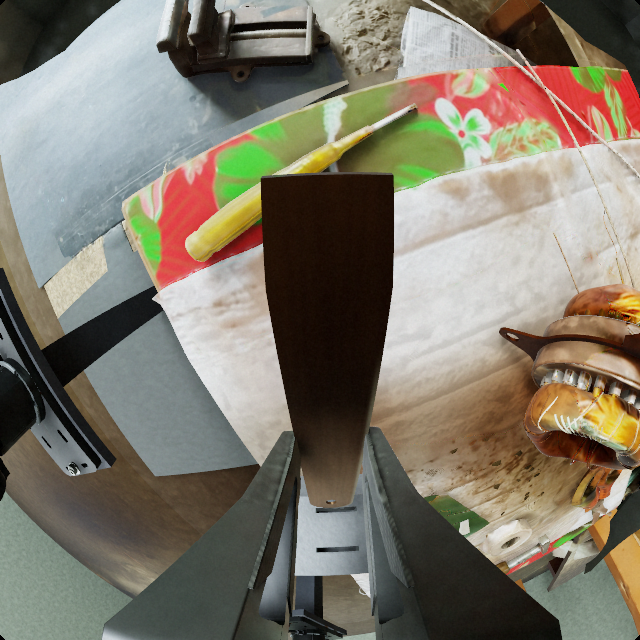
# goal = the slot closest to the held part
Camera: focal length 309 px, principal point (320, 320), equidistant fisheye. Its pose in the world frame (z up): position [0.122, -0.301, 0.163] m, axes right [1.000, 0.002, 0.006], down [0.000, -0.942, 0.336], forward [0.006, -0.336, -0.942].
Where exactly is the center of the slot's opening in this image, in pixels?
(336, 509)
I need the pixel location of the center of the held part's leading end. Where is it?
(331, 506)
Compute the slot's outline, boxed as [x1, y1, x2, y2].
[315, 506, 356, 512]
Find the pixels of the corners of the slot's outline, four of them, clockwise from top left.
(315, 508), (356, 506), (356, 511), (315, 512)
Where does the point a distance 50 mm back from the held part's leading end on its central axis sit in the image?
(331, 478)
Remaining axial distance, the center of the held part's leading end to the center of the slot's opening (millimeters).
Unclear from nearly end-on: probably 0 to 16 mm. A side view would settle it.
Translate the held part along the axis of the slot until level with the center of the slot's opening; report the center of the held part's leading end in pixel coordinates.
(331, 508)
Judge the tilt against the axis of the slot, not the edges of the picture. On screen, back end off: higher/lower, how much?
Higher, 7°
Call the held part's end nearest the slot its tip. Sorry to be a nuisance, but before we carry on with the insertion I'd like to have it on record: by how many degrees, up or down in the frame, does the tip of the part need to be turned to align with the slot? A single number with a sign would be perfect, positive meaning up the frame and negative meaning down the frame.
+7°
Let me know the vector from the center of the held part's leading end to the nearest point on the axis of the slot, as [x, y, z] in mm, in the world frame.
[2.9, -0.2, 0.6]
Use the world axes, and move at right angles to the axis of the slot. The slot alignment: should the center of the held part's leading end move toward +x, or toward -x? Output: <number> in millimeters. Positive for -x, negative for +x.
-2.9
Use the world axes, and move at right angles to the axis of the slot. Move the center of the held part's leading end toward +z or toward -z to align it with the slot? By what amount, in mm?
+z, 0.6 mm
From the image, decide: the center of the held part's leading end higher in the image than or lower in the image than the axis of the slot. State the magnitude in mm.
Higher, 0.7 mm
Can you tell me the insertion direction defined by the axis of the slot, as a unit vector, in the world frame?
[0.03, -0.88, -0.47]
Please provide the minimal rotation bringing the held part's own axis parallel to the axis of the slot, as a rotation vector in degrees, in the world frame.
[7, 0, 0]
